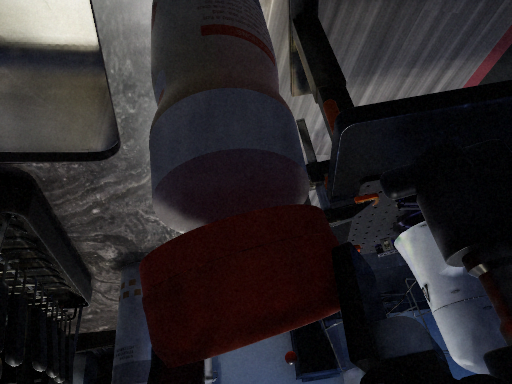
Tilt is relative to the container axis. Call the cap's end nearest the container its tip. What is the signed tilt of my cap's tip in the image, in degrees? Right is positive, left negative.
-9°
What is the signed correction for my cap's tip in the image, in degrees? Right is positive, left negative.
9°
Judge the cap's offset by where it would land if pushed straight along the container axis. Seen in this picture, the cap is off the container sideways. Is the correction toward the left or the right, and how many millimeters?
Toward the right, 1.3 mm
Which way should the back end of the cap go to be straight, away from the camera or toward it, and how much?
Toward the camera, 13 degrees.
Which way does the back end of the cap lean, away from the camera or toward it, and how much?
Away from the camera, 13 degrees.
